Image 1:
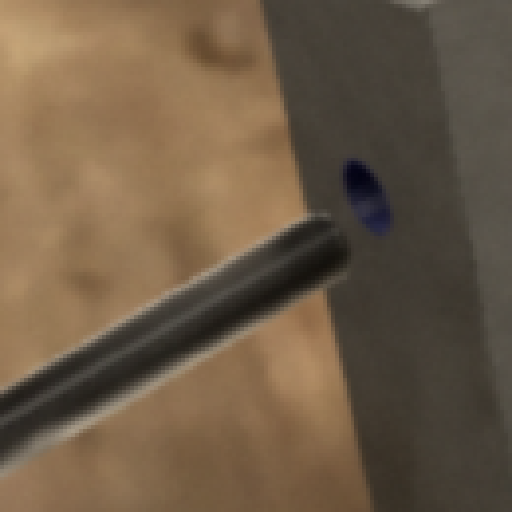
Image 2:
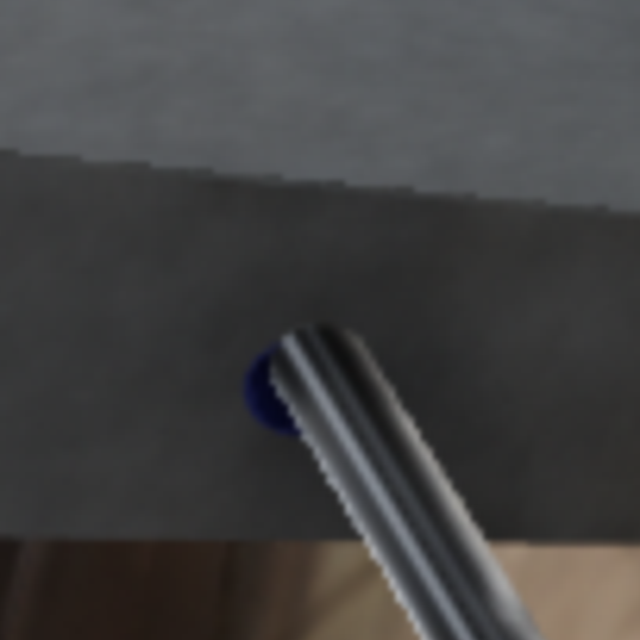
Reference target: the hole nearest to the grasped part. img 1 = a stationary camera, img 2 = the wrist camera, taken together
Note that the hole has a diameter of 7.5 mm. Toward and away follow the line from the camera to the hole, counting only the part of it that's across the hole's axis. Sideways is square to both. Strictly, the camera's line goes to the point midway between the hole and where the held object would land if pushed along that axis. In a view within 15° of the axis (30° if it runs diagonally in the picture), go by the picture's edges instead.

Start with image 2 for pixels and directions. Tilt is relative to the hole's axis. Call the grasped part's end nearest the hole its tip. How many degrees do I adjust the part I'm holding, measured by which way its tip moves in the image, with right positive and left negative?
4°
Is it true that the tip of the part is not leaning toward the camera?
No
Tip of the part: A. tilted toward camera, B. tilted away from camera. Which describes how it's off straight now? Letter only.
A
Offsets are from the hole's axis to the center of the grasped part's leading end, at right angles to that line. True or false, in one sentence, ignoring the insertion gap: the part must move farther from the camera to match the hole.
True, it must move farther from the camera.
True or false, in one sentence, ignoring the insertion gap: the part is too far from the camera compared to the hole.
False, it is not too far from the camera.
